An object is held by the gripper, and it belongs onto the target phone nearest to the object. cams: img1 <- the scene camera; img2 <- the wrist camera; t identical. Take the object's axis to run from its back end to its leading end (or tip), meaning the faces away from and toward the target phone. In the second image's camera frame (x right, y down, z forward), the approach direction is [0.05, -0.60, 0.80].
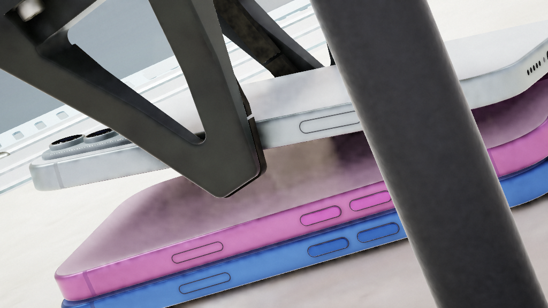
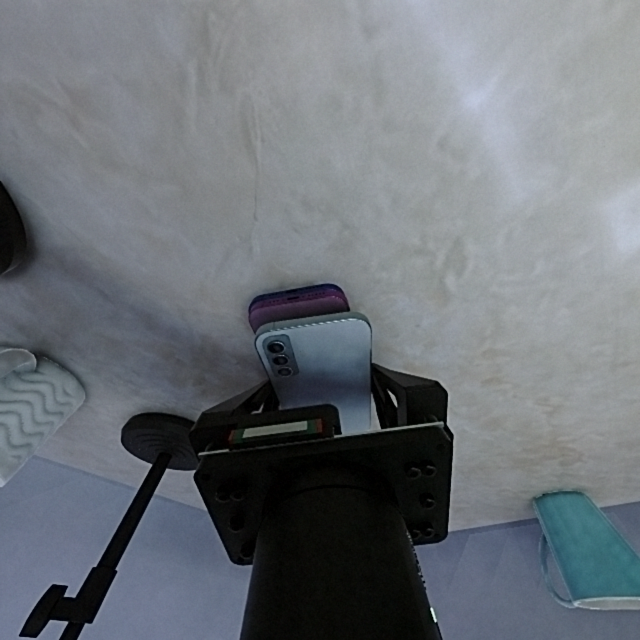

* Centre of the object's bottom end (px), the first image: (304, 119)
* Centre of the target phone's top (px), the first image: (313, 164)
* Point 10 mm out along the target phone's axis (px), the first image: (299, 132)
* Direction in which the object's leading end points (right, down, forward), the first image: [0.27, 0.95, 0.17]
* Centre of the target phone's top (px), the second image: (317, 375)
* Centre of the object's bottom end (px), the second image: (323, 386)
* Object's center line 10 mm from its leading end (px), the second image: (324, 398)
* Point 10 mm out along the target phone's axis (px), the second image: (316, 385)
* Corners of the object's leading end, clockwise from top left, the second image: (250, 324), (369, 307), (368, 425), (296, 434)
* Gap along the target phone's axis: 11.7 mm
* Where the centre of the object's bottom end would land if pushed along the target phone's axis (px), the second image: (324, 375)
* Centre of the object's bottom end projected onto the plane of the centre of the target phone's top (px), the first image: (320, 157)
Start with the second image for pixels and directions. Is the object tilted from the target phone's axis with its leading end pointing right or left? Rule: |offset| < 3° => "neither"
Left
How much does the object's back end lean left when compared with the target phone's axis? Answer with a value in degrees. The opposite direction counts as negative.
-7
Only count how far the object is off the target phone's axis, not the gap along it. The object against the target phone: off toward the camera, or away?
toward the camera
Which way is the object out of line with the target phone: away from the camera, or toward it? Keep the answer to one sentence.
It is out of line toward the camera.
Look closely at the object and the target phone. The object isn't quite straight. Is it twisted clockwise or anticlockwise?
clockwise
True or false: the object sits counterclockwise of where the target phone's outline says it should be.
False.
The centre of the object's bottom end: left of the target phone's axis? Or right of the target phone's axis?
Right
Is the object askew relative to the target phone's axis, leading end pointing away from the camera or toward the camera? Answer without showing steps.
Toward
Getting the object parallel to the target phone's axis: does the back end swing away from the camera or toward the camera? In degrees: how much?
Toward, 4°
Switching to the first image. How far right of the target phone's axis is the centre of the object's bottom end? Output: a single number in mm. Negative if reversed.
2.6
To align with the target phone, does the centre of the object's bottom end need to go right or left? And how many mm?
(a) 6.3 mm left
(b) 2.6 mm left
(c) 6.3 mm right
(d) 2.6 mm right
b
